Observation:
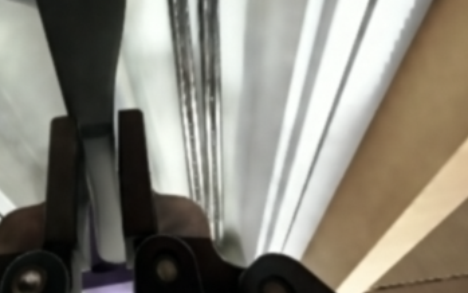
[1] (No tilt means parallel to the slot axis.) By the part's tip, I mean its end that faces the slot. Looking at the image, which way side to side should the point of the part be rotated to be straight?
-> Right
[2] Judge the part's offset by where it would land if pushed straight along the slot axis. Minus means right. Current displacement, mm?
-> -9.5 mm
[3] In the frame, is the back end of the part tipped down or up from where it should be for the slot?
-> down
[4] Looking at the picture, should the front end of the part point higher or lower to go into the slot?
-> lower
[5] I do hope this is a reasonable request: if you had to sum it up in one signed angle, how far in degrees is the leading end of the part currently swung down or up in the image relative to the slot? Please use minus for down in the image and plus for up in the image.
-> +3°
